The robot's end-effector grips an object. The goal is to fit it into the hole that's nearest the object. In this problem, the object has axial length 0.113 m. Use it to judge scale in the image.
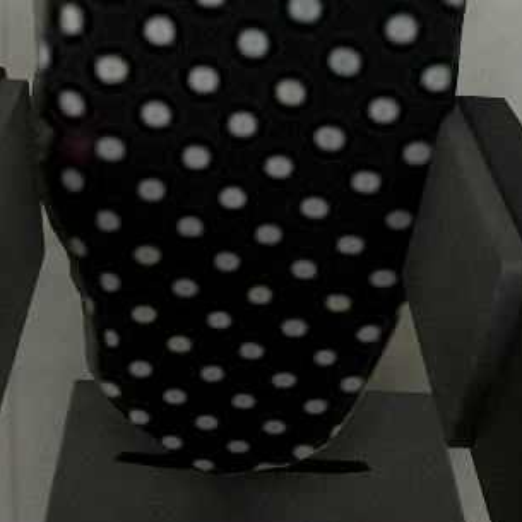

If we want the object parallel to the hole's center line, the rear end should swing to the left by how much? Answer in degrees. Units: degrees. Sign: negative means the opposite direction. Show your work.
Leading end at [228, 472]
50 mm back along its center line: [240, 247]
If it were straight, that would be at [245, 248]
The difference has a component of 5.1 px to the left
At about 7.02 px/mm, that's 5.1 / 7.02 = 0.7 mm
Its rear end leans asin(0.7 / 50) = 1° that way, so its leading end points to the right
Answer: -1
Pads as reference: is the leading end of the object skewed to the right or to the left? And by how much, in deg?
1 deg right
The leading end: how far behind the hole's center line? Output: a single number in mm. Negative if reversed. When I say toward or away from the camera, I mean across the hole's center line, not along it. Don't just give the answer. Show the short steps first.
Leading end at [228, 472], hole at [243, 463]
Gap along the axis ≈ 0.7 mm
Pushed straight in, it lands at [228, 475]
Its miss has a component of 12.8 px toward the viewer
Scale that way ≈ 4.35 px/mm
Offset = 12.8 / 4.35 = 2.9 mm
Answer: -2.9
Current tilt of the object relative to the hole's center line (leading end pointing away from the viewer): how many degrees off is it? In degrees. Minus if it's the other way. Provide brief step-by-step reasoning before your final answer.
Leading end at [228, 472]
50 mm back along its center line: [240, 247]
If it were straight, that would be at [245, 248]
The difference has a component of 1.3 px away from the viewer
At about 4.16 px/mm, that's 1.3 / 4.16 = 0.3 mm
Its rear end leans asin(0.3 / 50) = 0° that way
Answer: 0
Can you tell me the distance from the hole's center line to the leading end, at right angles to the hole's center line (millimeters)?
3.9
